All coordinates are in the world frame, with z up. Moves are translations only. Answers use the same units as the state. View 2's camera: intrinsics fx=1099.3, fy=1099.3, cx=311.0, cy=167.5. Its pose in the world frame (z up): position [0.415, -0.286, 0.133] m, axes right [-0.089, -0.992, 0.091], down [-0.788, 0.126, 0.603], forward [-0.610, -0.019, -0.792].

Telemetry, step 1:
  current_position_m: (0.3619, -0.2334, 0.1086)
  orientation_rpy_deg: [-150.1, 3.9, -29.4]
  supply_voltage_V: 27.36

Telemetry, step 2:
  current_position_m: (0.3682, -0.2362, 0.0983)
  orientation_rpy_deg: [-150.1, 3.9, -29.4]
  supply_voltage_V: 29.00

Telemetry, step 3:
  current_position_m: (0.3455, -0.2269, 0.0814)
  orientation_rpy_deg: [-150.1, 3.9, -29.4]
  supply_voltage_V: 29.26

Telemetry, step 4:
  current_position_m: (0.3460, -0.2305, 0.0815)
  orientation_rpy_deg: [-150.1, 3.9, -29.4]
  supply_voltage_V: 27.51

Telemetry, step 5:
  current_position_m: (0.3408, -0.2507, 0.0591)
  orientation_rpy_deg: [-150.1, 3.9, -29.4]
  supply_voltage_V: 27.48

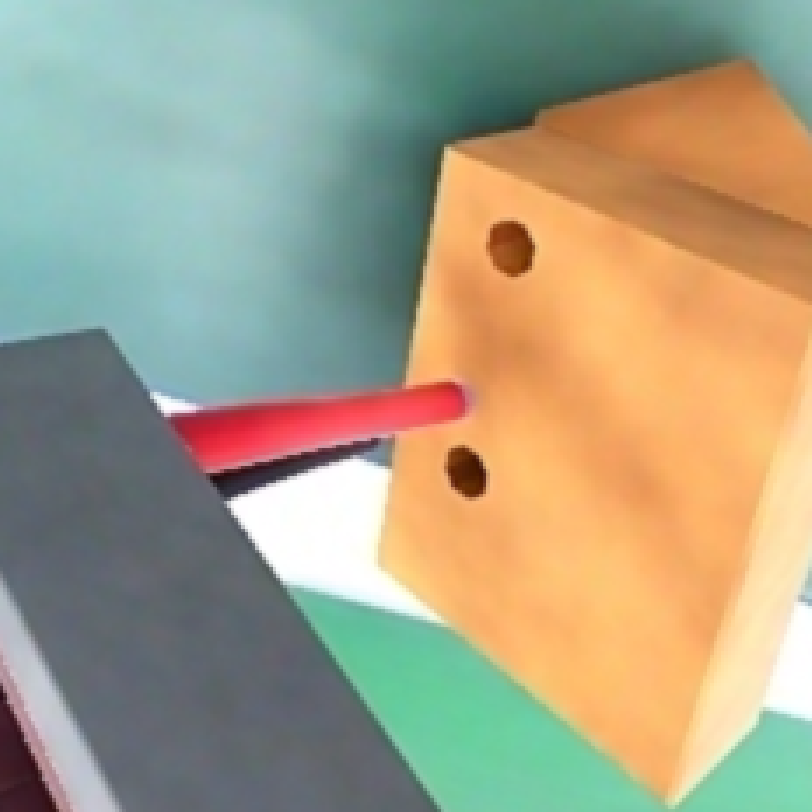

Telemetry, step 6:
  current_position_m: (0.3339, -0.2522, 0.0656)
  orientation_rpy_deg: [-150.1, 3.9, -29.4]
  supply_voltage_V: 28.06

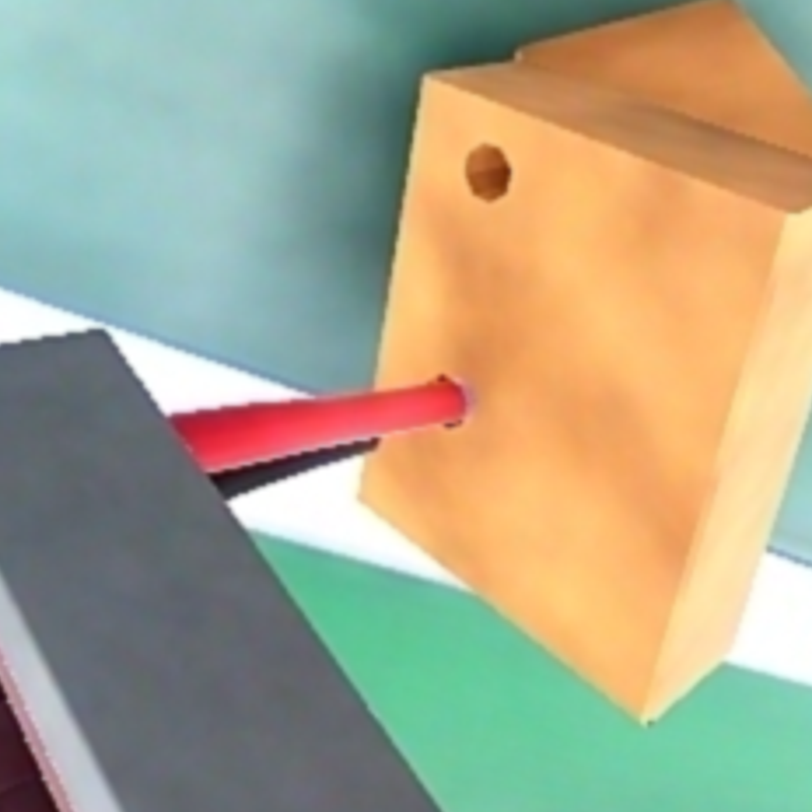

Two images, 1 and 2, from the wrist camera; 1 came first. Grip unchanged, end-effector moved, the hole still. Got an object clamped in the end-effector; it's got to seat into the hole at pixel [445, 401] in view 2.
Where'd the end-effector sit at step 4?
(0.3460, -0.2305, 0.0815)
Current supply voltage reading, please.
28.06 V
